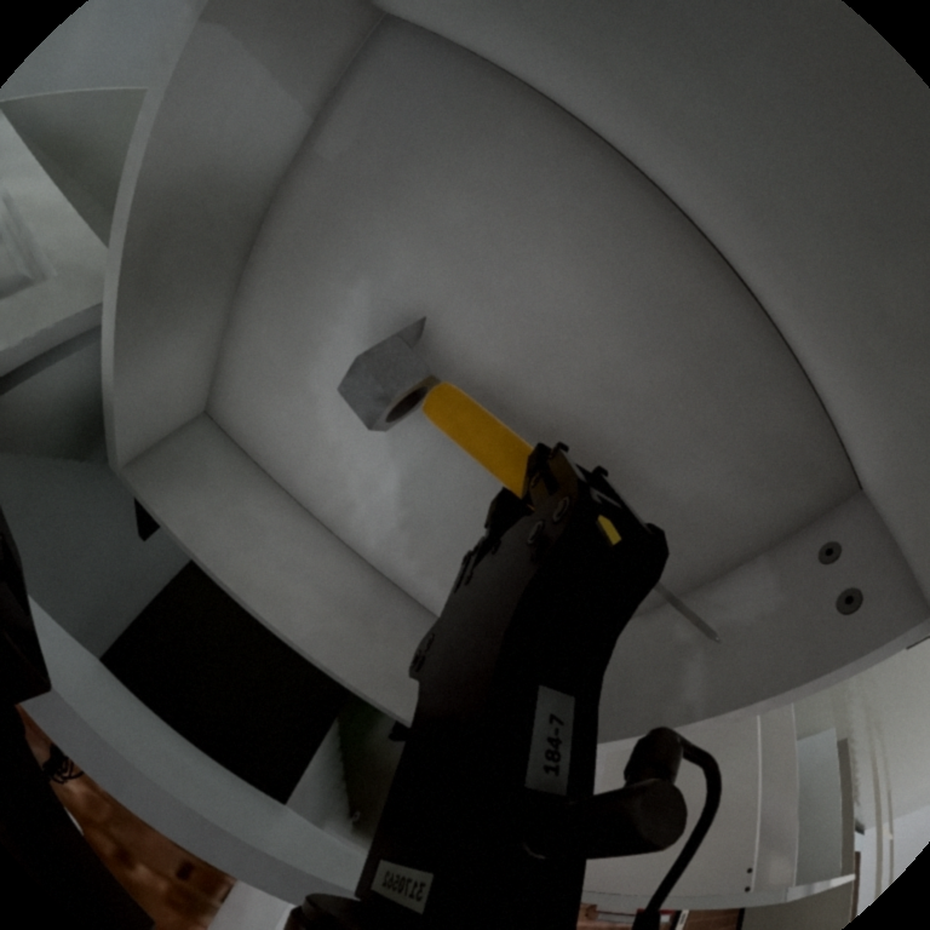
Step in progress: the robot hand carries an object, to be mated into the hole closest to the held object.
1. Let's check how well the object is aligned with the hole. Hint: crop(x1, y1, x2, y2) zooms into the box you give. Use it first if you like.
crop(340, 330, 590, 580)
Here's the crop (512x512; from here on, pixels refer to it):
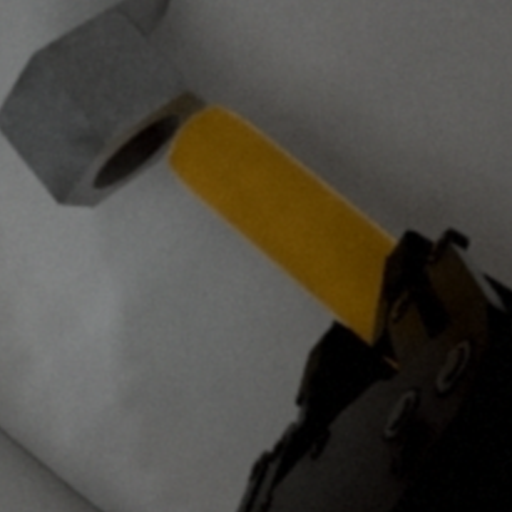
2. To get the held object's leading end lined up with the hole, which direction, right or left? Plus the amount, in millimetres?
left, 10.6 mm
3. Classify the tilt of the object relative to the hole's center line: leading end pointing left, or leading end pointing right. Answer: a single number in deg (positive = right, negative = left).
-10
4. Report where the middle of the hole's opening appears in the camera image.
(136, 152)
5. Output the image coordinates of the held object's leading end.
(187, 130)
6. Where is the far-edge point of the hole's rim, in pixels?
(146, 161)
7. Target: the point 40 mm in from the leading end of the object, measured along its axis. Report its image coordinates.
(341, 257)
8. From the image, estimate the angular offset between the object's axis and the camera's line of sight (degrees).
74°
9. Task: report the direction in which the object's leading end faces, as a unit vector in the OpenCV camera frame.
[-0.76, -0.64, 0.11]
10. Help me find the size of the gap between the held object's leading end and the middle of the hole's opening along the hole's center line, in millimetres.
3.4 mm
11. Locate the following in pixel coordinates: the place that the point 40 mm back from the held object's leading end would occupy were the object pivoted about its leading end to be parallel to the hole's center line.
(316, 282)
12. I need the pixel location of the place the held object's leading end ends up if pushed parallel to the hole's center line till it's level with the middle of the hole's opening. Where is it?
(176, 118)
